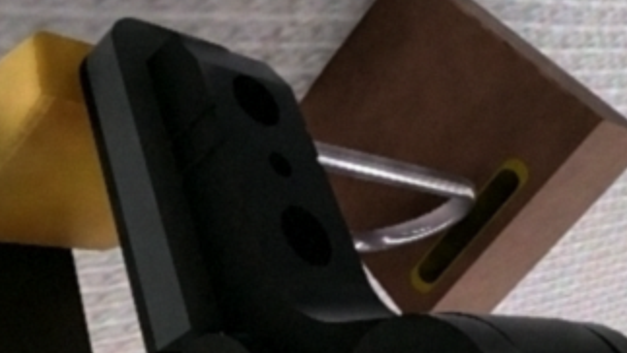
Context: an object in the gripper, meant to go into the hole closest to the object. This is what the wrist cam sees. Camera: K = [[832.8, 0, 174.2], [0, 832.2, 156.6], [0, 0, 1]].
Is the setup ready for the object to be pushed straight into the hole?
Not yet. Turn the object 23 degrees anticlockwise, as seen from its rear end. Then slide it straight in.

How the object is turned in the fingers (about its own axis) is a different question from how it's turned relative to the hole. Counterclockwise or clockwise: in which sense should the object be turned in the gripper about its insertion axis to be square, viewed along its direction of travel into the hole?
Counterclockwise

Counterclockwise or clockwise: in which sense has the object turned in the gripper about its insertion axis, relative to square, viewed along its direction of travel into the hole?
Clockwise

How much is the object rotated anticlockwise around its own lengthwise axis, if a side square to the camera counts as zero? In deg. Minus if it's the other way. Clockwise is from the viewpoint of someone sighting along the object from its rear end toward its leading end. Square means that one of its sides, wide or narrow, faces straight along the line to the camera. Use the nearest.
32

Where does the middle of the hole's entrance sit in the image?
(466, 227)

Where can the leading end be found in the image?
(442, 222)

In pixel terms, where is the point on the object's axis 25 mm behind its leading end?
(365, 209)

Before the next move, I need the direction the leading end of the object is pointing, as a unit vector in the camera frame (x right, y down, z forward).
[0.76, 0.15, 0.63]

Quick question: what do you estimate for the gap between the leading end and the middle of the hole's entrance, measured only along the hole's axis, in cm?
0.9

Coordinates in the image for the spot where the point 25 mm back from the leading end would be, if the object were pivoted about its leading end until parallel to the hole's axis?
(363, 208)

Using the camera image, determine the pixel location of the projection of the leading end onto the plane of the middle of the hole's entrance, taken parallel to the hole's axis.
(467, 227)

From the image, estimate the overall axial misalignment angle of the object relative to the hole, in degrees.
1
